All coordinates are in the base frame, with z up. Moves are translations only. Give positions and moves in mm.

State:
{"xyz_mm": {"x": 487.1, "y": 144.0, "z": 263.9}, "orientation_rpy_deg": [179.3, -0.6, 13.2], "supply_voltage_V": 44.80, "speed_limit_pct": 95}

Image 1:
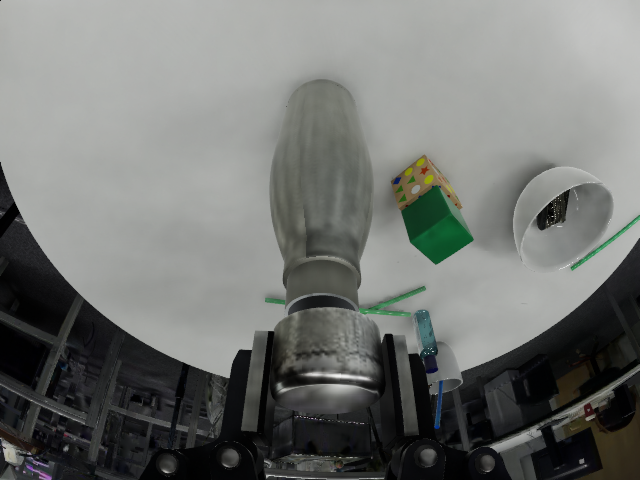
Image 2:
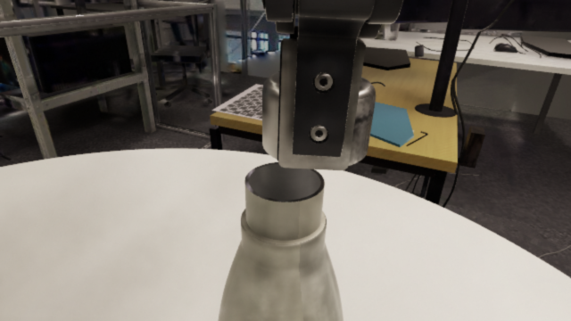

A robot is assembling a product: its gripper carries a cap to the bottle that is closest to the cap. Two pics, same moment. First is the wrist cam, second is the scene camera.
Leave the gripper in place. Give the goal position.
{"x": 487.1, "y": 144.0, "z": 263.9}
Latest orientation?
[179.3, -0.6, 13.2]
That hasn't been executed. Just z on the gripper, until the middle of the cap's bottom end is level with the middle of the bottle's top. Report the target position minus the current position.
{"x": 0.0, "y": 0.0, "z": -15.5}
